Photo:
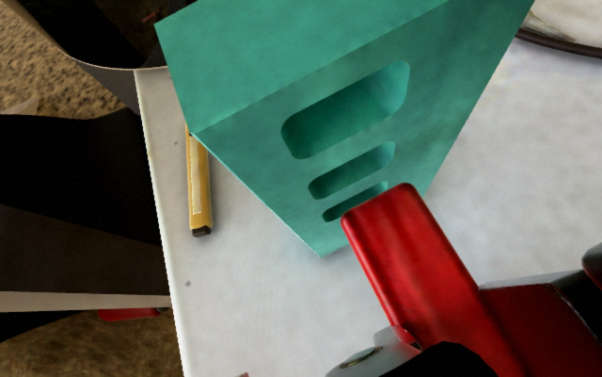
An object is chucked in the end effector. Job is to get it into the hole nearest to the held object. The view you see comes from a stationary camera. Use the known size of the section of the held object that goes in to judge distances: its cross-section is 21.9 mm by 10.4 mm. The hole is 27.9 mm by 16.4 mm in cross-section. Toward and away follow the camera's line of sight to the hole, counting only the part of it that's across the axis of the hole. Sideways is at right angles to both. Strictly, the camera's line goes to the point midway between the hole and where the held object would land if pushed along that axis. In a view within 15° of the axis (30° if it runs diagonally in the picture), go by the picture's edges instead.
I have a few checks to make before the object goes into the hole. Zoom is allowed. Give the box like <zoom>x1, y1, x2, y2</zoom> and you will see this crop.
<zoom>230, 0, 600, 370</zoom>
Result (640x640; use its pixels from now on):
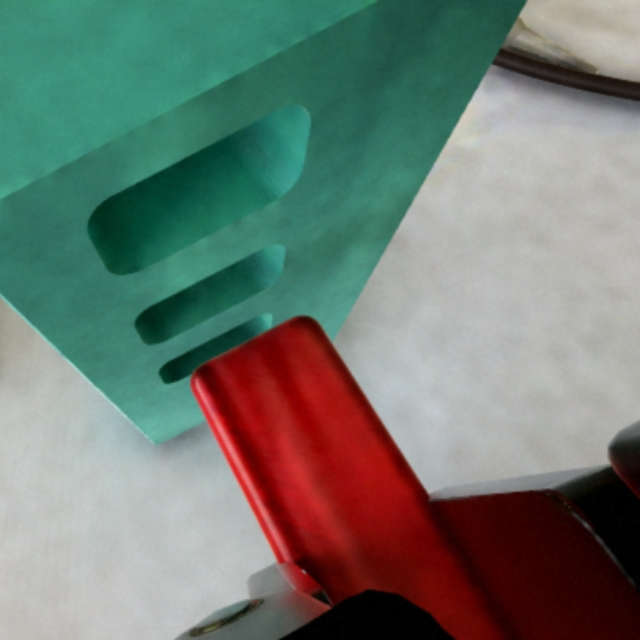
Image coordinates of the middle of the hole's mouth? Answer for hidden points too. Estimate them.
(211, 298)
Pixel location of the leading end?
(245, 344)
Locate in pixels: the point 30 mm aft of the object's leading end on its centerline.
(356, 532)
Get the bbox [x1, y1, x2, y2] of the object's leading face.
[184, 304, 310, 378]
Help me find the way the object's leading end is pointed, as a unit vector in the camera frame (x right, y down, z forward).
[-0.43, -0.85, 0.30]
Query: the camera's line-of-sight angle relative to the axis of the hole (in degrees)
67.3°
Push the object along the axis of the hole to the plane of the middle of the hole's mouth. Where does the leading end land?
(211, 291)
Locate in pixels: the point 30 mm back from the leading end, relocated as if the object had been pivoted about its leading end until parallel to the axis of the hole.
(365, 534)
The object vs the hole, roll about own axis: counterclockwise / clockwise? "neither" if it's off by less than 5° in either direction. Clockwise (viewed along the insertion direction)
neither
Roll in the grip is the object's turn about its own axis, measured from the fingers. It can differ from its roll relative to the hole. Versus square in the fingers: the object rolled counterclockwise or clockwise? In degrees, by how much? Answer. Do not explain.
counterclockwise, 1.7°
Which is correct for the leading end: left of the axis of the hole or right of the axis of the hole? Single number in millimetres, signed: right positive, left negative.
0.7
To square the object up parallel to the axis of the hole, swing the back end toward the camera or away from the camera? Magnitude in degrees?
toward, 7.5°
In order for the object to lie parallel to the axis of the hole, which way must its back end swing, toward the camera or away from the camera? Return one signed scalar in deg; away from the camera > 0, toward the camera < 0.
-7.5
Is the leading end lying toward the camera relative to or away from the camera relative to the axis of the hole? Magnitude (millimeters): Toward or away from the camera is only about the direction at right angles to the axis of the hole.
toward, 2.5 mm
